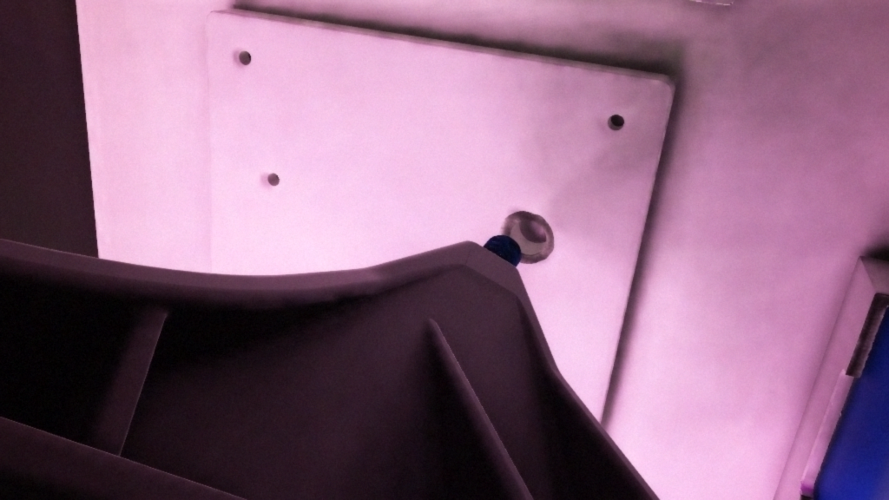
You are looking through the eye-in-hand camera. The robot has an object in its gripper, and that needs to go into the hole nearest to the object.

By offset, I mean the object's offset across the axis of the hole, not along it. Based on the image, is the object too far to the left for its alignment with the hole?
Yes
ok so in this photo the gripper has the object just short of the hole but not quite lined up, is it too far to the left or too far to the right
too far to the left
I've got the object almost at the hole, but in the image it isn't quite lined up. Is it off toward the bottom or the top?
top
